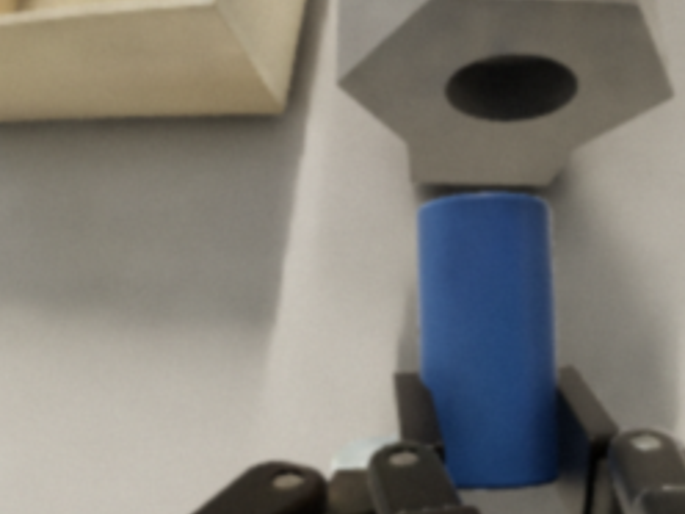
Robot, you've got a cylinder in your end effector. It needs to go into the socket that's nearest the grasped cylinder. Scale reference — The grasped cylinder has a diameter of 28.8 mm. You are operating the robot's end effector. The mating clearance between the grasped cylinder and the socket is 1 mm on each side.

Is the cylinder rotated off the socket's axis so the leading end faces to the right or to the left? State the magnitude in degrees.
0.0°
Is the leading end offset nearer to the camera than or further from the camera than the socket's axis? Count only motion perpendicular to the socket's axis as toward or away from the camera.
nearer
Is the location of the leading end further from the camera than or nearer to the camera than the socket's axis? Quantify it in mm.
1.9 mm nearer
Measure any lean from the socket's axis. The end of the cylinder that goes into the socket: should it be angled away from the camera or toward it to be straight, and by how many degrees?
Away from the camera, 8.8°
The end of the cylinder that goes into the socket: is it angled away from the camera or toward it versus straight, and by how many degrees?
Toward the camera, 8.8°
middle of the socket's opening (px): (511, 90)
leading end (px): (483, 207)
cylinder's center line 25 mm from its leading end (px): (487, 325)
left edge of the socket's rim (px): (445, 94)
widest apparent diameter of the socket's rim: 133 px
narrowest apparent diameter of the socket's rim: 66 px
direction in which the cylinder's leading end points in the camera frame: [-0.01, -0.99, 0.16]
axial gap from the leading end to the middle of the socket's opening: 29.3 mm
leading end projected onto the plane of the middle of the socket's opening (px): (477, 87)
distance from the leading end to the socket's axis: 8.1 mm
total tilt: 8.8°
